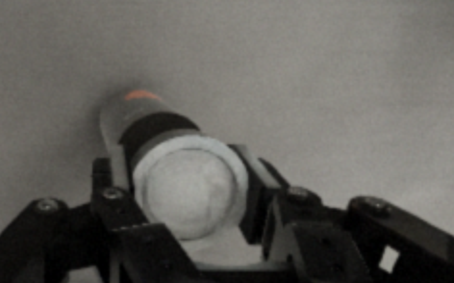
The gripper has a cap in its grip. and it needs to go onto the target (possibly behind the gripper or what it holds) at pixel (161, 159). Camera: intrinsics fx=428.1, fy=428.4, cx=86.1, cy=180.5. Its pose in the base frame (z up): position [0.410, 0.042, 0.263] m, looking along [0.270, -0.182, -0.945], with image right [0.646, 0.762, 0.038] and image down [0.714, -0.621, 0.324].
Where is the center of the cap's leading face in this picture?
(181, 184)

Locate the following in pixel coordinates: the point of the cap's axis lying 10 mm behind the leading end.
(186, 193)

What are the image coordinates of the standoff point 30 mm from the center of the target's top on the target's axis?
(178, 182)

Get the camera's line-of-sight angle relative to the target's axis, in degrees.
20°

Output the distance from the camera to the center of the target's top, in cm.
18.4 cm

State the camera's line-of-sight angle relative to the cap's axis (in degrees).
20°

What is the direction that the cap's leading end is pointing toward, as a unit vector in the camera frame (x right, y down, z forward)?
[0.02, -0.27, 0.96]

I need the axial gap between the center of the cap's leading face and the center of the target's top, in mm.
29.4 mm

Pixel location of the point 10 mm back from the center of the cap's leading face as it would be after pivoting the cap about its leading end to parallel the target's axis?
(188, 194)

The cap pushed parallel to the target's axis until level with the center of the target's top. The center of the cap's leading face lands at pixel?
(164, 161)

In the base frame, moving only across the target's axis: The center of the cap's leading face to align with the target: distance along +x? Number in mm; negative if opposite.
-1.6

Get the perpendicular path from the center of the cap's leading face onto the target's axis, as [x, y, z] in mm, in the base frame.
[-1.6, -0.3, 0.0]

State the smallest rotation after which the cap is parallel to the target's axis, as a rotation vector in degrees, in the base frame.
[-1, 4, 0]

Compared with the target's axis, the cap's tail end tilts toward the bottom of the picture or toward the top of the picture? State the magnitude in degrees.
Up, 3°

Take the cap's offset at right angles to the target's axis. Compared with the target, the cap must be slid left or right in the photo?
Left

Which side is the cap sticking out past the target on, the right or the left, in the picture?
right
